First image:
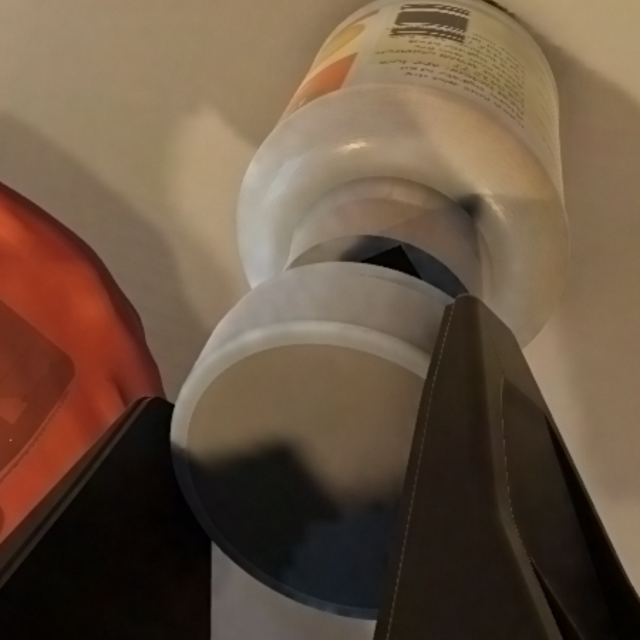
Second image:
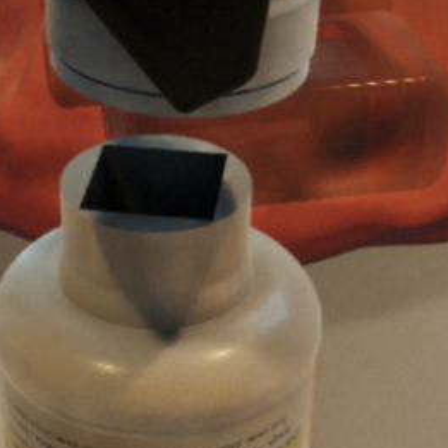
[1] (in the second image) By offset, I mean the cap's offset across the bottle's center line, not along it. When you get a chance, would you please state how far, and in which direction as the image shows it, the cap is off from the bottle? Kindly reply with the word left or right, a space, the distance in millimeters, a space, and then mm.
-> right 3.5 mm
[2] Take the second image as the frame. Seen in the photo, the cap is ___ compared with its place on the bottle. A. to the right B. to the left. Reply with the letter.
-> A
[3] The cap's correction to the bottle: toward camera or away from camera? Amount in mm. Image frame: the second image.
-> Away from camera, 5.1 mm.
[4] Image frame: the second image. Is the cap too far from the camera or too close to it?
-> Too close to the camera, by 5.1 mm.
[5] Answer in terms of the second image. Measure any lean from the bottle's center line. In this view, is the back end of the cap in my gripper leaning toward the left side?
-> No
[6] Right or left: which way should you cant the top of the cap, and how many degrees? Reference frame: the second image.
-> Left, 1.7 degrees
